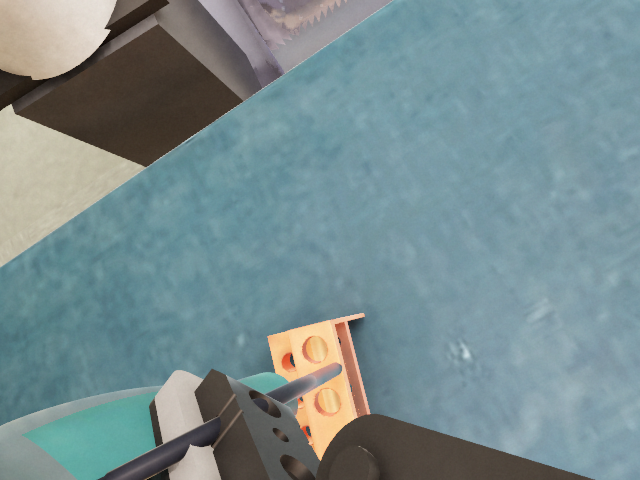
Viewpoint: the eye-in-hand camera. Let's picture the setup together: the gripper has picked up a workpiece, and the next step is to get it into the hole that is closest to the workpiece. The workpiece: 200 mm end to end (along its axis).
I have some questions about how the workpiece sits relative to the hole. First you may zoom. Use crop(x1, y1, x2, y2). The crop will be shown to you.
crop(270, 300, 410, 440)
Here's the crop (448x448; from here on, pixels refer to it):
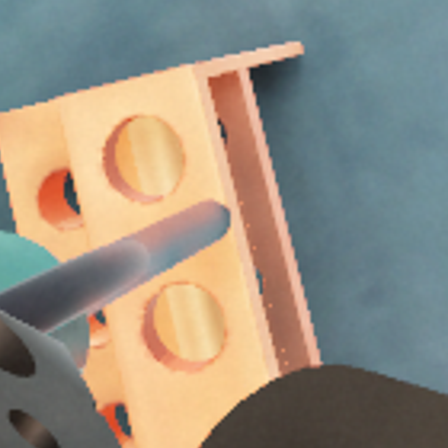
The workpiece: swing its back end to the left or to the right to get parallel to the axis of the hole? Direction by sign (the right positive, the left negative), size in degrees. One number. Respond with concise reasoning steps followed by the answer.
Leading end at (224, 213)
50 mm back along its center line: (128, 263)
If it were straight, that would be at (135, 269)
The difference has a component of 7.8 px to the left
At about 8.41 px/mm, that's 7.8 / 8.41 = 0.9 mm
Its back end leans asin(0.9 / 50) = 1° that way, so its leading end points to the right
=> 1
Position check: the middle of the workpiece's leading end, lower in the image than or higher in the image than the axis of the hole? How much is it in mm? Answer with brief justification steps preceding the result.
Leading end at (224, 213), hole at (142, 159)
Gap along the axis ≈ 8.9 mm
Pushed straight in, it lands at (236, 205)
Its miss has a component of 43.6 px toward the bottom of the picture
Scale that way ≈ 6.84 px/mm
Offset = 43.6 / 6.84 = 6.4 mm
=> lower, 6.4 mm
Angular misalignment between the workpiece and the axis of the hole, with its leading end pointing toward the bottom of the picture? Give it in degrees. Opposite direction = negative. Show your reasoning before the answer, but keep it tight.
Leading end at (224, 213)
50 mm back along its center line: (128, 263)
If it were straight, that would be at (135, 269)
The difference has a component of 6.1 px toward the top of the picture
At about 8.87 px/mm, that's 6.1 / 8.87 = 0.7 mm
Its back end leans asin(0.7 / 50) = 1° that way, so its leading end points toward the bottom of the picture
=> 1
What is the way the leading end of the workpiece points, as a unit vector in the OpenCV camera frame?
[0.26, 0.11, 0.96]
